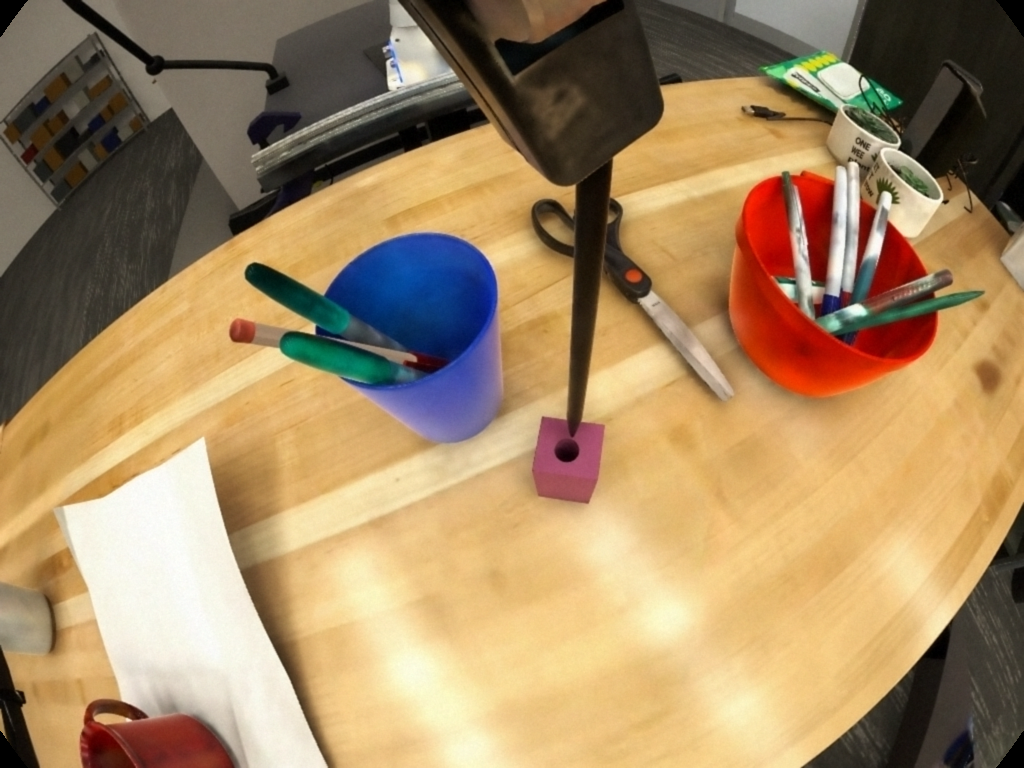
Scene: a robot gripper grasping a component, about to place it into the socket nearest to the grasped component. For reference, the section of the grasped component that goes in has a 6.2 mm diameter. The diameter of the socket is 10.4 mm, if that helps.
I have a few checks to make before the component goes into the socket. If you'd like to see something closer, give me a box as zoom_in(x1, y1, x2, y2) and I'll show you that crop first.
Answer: zoom_in(530, 360, 630, 460)
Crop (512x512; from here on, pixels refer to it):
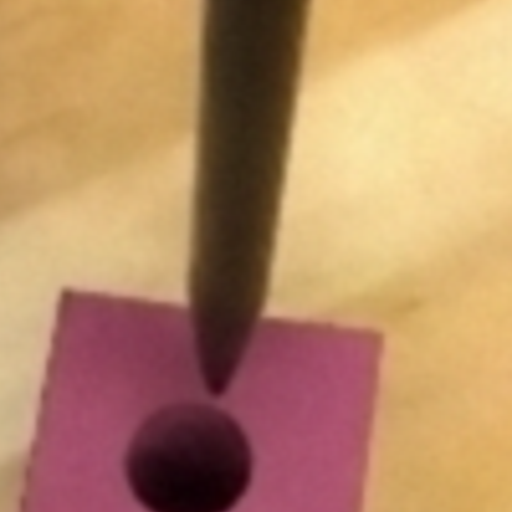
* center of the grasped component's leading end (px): x=216, y=387
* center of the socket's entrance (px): x=188, y=462
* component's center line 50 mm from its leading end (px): x=248, y=106
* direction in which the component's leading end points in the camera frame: [0.09, 0.45, 0.89]
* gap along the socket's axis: 0.0005 m
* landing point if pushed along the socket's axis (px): x=216, y=390

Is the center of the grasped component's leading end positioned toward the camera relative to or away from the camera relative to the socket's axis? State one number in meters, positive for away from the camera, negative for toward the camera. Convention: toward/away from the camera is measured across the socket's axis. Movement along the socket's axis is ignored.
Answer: 0.0064

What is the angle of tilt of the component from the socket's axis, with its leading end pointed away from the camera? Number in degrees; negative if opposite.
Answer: -1

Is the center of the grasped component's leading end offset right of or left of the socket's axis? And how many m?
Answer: right, 0.0018 m

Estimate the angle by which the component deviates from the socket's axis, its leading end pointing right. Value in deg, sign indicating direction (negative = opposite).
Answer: -1
